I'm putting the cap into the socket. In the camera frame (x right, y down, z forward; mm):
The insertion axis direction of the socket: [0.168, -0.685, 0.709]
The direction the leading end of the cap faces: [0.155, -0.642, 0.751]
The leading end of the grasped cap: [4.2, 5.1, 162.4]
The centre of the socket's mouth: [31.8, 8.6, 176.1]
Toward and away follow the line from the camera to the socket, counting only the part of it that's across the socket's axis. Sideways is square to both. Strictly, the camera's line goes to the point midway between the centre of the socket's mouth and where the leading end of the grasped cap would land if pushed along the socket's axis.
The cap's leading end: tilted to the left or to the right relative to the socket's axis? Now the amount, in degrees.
1 deg left
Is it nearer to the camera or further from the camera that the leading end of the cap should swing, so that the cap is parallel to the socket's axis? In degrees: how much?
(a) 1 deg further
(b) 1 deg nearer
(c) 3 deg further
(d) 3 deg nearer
d
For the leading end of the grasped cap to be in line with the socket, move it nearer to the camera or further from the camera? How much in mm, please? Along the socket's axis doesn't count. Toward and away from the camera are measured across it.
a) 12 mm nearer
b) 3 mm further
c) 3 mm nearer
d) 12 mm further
d
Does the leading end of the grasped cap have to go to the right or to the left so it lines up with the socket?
right
